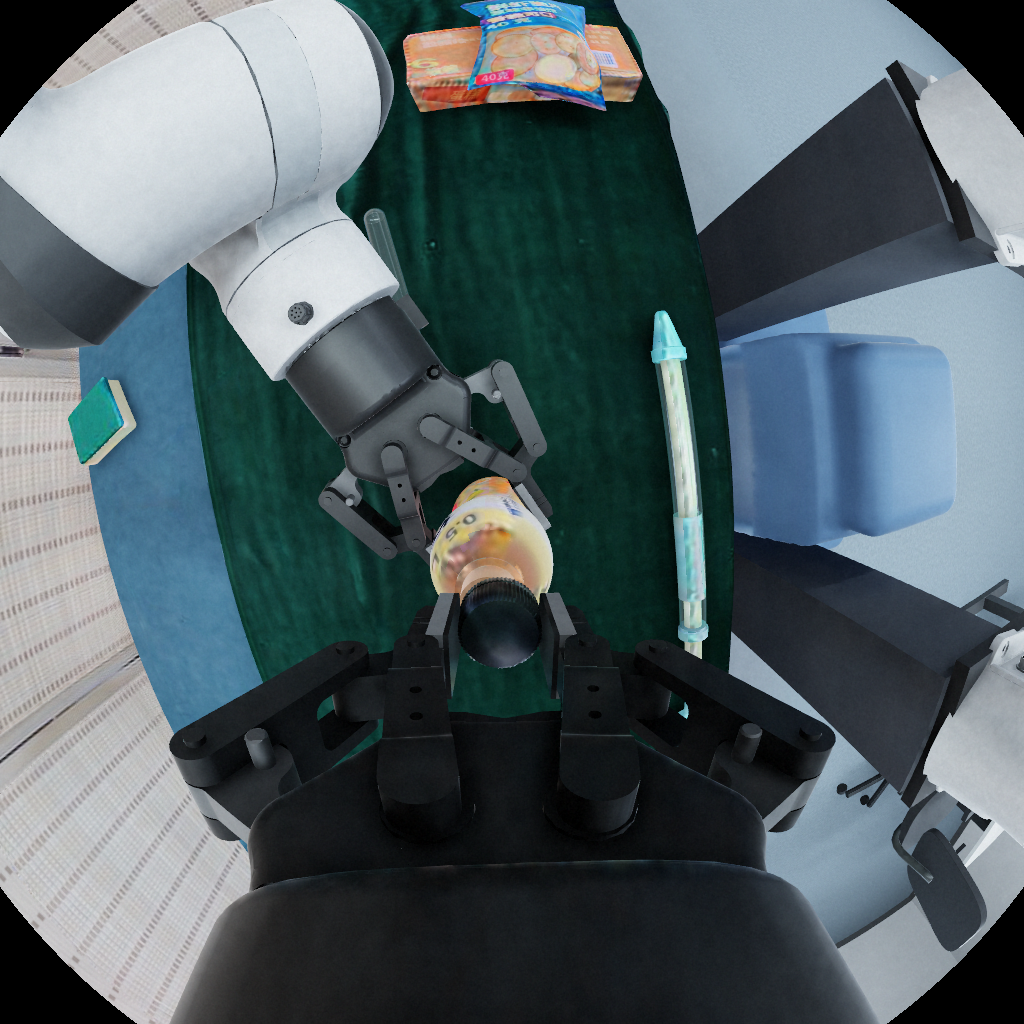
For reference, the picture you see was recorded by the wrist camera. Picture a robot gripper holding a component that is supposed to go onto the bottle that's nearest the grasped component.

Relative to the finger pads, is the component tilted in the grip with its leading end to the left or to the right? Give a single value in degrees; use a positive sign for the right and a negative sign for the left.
0
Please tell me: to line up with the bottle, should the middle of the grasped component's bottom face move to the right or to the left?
Left
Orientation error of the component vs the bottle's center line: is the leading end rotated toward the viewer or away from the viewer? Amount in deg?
2° toward
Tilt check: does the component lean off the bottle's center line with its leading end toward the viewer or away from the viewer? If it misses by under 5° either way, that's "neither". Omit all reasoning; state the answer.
neither
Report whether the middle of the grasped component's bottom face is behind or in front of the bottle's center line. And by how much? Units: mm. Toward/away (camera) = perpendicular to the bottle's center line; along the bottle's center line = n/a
1.9 mm in front
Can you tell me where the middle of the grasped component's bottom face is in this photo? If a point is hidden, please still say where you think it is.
[499, 613]
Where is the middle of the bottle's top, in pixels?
[489, 605]
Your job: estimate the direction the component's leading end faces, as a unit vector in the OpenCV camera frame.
[-0.04, -0.22, 0.97]
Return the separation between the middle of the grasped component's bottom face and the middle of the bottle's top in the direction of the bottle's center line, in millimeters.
12.0
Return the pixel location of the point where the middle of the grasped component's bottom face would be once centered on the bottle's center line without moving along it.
[489, 618]
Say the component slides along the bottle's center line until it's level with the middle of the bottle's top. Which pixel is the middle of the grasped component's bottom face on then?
[499, 601]
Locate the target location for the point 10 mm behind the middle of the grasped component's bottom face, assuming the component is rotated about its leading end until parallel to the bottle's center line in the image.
[499, 625]
